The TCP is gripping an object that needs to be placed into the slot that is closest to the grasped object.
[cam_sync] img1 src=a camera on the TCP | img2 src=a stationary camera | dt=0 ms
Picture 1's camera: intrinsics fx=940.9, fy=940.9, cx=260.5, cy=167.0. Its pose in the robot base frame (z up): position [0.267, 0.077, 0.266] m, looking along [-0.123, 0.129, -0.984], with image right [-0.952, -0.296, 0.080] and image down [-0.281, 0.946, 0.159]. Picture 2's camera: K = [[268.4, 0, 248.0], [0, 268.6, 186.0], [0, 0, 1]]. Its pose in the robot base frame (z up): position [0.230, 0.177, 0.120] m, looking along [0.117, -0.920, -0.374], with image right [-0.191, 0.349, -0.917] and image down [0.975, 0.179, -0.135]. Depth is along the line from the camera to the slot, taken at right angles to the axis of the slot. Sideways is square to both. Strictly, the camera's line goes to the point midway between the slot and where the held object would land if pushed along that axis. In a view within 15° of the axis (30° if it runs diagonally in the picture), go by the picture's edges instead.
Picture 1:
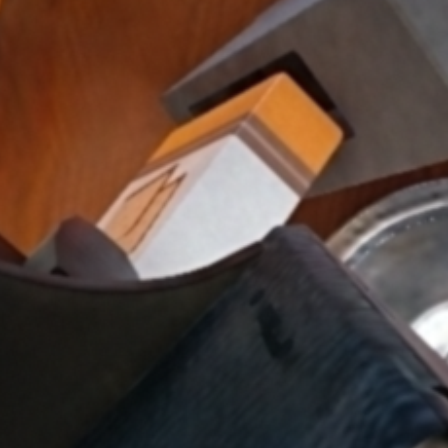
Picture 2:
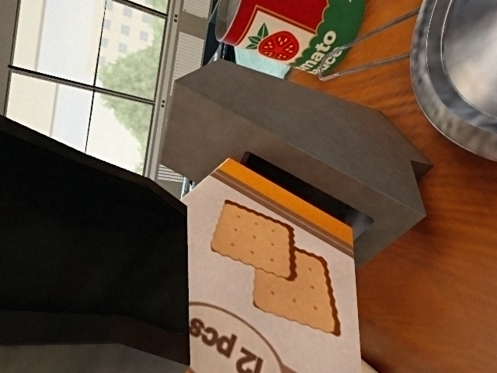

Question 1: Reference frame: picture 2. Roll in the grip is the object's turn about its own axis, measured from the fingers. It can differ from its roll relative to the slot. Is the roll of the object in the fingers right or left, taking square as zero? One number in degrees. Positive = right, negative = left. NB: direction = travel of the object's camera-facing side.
0
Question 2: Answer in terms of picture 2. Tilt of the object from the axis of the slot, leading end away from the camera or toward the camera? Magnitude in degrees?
Away, 10 deg
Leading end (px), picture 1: (253, 130)
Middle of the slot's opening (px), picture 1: (263, 120)
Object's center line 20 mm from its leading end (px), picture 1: (200, 200)
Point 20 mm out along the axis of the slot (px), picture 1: (199, 176)
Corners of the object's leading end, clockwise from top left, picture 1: (174, 128), (284, 66), (348, 132), (229, 180)
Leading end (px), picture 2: (278, 209)
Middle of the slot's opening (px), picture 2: (296, 203)
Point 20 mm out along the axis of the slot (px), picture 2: (285, 242)
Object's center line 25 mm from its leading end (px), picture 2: (260, 253)
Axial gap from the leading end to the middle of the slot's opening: 6.5 mm
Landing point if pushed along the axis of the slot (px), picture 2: (282, 198)
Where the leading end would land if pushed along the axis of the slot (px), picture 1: (274, 112)
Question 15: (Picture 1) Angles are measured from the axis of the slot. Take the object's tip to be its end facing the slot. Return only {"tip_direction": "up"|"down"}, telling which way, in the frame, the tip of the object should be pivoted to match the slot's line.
{"tip_direction": "down"}
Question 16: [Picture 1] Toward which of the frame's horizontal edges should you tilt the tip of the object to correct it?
Toward the bottom edge
